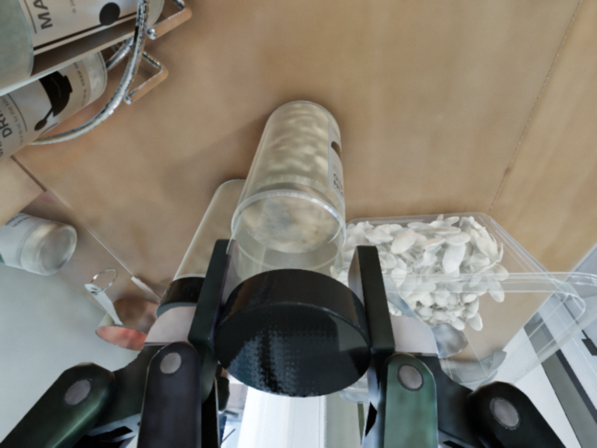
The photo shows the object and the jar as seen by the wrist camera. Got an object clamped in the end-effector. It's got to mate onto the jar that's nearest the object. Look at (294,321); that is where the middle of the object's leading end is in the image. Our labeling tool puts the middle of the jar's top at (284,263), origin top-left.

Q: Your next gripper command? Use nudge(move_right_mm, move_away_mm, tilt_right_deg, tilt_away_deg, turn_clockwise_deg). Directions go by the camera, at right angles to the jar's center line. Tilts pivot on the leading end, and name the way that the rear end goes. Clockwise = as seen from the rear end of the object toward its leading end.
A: nudge(-5.6, -8.1, 0, 13, 0)
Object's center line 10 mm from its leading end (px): (292,350)
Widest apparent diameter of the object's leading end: 141 px
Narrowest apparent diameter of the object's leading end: 93 px
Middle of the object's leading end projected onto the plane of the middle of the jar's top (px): (298,279)
